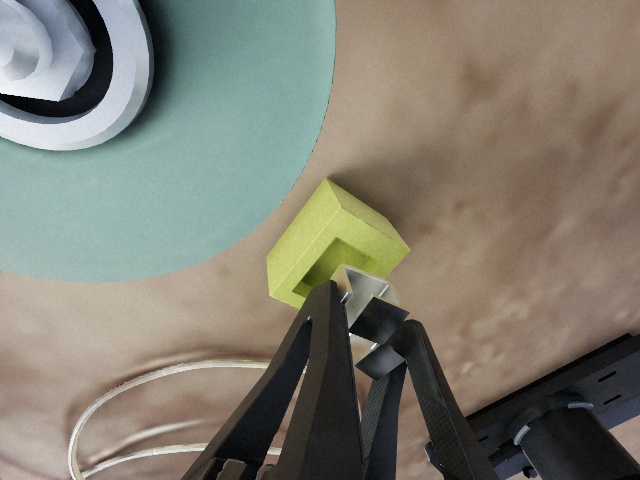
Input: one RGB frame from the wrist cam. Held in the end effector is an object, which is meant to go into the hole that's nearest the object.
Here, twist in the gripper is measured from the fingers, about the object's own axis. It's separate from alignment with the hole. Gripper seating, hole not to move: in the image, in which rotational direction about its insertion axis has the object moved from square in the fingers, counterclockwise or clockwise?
Counterclockwise
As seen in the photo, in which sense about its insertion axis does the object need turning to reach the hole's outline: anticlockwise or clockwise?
clockwise
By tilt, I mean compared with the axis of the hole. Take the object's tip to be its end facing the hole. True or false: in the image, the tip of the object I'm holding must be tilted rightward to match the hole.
False
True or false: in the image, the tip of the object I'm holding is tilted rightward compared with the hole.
True
